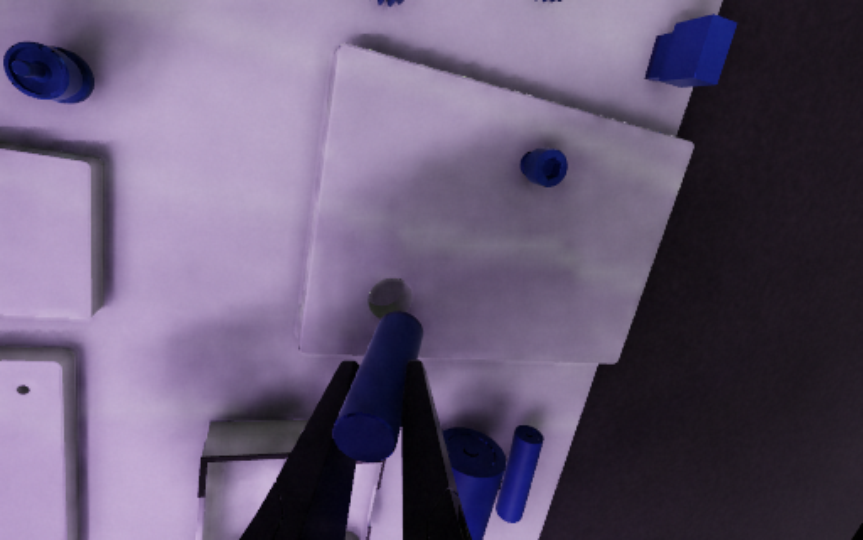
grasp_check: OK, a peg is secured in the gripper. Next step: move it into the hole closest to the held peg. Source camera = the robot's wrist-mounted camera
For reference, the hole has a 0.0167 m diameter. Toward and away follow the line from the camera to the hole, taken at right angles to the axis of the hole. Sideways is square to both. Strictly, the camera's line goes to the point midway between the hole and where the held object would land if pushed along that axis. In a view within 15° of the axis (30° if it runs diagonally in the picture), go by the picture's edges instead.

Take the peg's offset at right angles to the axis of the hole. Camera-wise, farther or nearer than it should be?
Farther

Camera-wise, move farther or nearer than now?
Nearer

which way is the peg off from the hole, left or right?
left

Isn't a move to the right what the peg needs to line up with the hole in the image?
Yes

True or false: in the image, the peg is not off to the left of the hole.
False

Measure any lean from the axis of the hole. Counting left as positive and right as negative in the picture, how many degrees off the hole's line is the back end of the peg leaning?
24.1°

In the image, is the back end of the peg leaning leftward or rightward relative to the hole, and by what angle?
Leftward, 24.1°
